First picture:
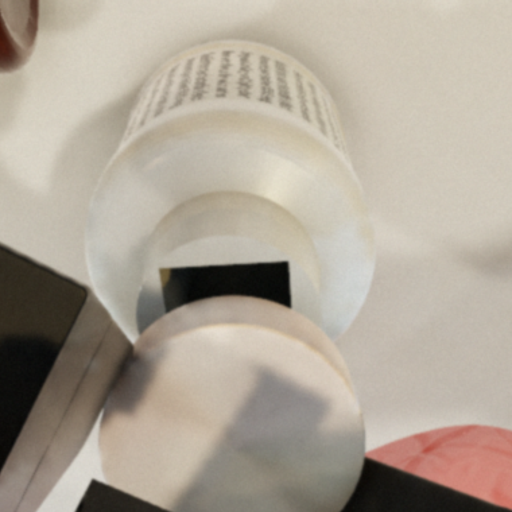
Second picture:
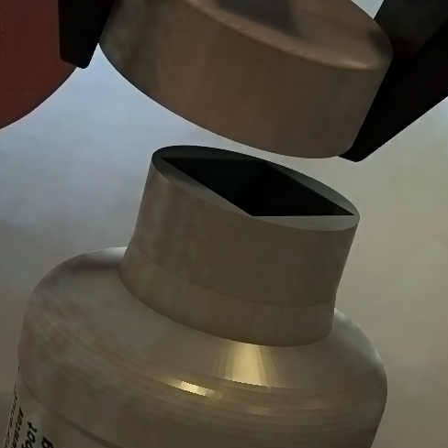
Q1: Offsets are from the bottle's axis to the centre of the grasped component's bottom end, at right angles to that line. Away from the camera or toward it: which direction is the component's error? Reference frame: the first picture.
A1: Away from the camera.
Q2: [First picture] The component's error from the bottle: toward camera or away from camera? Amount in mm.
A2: Away from camera, 10.4 mm.
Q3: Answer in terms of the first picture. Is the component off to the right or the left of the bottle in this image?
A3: The right
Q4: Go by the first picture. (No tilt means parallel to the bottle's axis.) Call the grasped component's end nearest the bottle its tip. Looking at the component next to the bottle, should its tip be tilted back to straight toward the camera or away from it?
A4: Its tip should be tilted back toward the camera.
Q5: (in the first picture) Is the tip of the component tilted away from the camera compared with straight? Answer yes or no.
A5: yes
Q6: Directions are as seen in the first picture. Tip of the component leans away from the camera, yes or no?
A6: Yes
